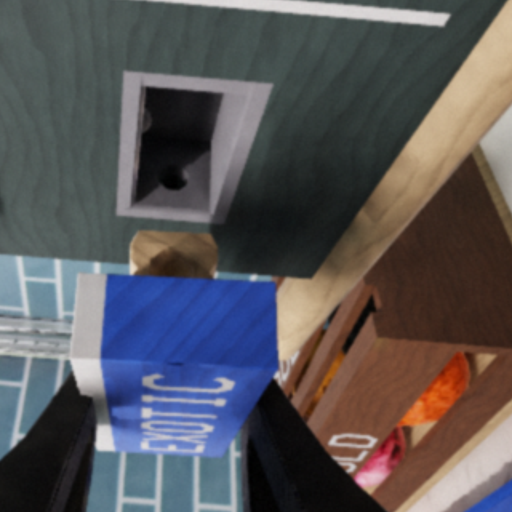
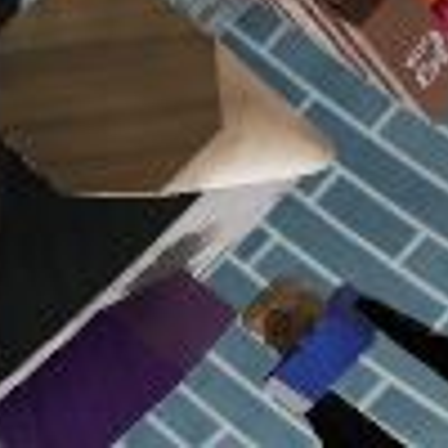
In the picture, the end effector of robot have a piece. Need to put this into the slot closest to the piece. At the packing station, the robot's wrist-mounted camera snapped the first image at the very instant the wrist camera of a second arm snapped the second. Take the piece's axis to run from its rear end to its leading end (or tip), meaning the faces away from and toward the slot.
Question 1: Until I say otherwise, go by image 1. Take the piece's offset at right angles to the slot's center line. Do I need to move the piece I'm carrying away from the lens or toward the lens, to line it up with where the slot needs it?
I need to move it toward the lens.
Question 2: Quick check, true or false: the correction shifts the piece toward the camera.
True
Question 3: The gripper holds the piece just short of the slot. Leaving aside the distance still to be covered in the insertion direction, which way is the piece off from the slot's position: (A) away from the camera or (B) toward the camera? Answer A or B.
A
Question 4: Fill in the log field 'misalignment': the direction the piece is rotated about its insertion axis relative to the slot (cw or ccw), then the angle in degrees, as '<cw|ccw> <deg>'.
ccw 3
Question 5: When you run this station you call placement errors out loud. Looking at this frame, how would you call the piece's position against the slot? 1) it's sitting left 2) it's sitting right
1
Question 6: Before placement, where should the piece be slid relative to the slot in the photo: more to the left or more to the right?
It should be slid more to the right.
